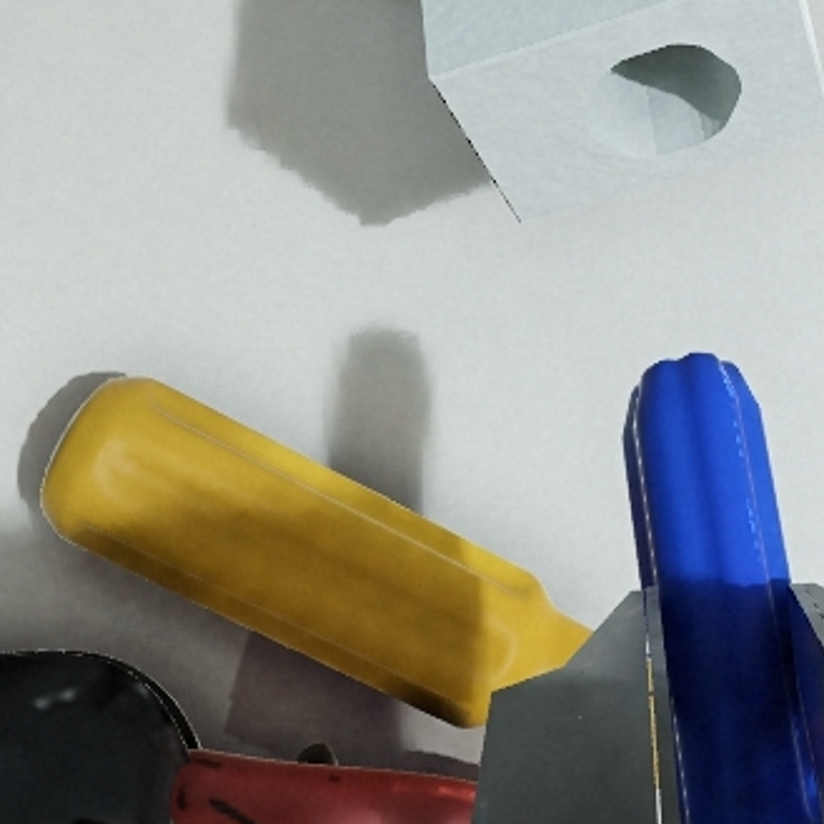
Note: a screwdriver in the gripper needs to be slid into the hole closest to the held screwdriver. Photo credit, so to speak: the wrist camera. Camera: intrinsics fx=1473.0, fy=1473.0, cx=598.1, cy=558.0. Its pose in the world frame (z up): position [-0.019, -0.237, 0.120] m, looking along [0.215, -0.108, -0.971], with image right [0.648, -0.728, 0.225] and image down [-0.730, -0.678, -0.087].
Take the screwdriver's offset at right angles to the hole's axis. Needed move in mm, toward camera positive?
2.1 mm
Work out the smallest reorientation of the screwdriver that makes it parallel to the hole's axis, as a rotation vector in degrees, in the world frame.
[0, 0, 0]
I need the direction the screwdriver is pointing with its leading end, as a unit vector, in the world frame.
[0.68, 0.66, -0.32]
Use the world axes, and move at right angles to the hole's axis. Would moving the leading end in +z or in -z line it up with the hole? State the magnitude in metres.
+z, 0.0026 m
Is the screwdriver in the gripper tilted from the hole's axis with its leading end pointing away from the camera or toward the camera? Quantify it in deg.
Toward, 1°
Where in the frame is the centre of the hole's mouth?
[663, 103]
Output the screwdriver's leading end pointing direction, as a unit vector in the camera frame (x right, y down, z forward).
[-0.11, -0.91, 0.39]
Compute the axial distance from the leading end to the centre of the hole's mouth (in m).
0.0325 m
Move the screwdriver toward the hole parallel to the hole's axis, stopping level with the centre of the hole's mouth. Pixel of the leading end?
[644, 120]
